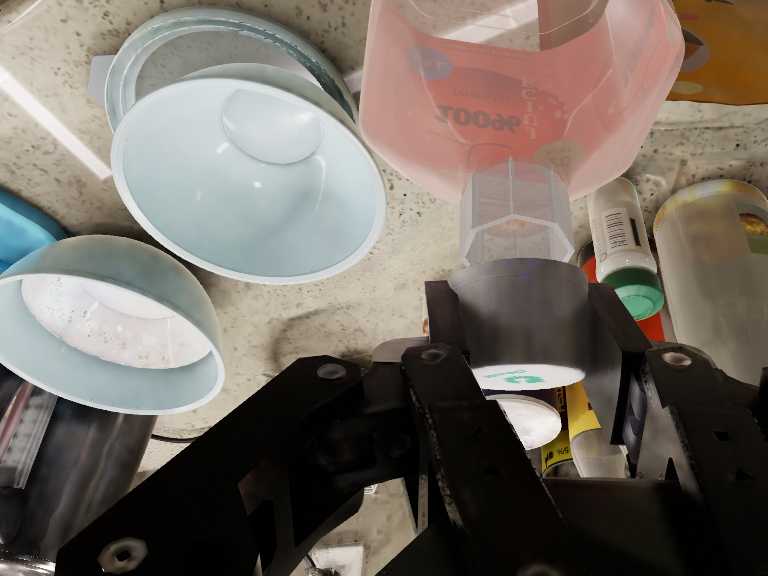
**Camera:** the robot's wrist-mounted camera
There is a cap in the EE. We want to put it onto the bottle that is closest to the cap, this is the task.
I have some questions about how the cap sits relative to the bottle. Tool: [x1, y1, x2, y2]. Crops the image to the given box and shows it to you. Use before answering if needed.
[380, 170, 640, 430]
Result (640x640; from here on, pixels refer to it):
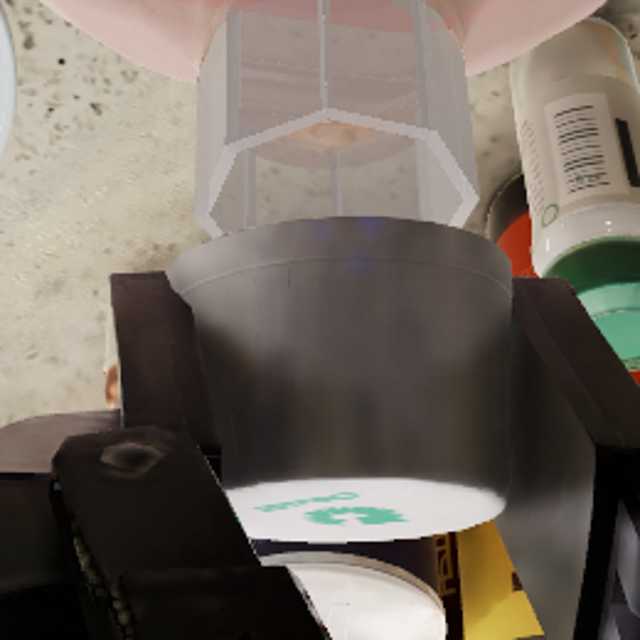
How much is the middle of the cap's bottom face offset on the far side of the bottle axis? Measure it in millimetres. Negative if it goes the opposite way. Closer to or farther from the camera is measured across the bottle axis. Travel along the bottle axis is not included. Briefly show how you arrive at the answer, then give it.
Leading end at (334, 275), bottle at (333, 207)
Gap along the axis ≈ 6.6 mm
Pushed straight on, it lands at (332, 223)
Its miss has a component of 16.2 px farther from the camera
Scale that way ≈ 6.76 px/mm
Offset = 16.2 / 6.76 = 2.4 mm
Final answer: 2.4
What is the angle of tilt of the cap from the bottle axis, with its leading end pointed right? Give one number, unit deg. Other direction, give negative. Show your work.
Leading end at (334, 275)
20 mm back along its center line: (343, 478)
If it were straight, that would be at (340, 447)
The difference has a component of 1.1 px right
At about 11.17 px/mm, that's 1.1 / 11.17 = 0.1 mm
Its tail end leans asin(0.1 / 20) = 0° that way
Final answer: 0
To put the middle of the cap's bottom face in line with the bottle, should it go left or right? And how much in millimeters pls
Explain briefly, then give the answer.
Leading end at (334, 275), bottle at (333, 207)
Gap along the axis ≈ 6.6 mm
Pushed straight on, it lands at (332, 223)
Its miss has a component of 2.0 px left
Scale that way ≈ 10.33 px/mm
Offset = 2.0 / 10.33 = 0.2 mm
Final answer: right, 0.2 mm
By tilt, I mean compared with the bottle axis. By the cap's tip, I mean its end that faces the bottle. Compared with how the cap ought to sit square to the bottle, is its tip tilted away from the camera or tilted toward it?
Toward it
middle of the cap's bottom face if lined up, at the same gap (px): (335, 259)
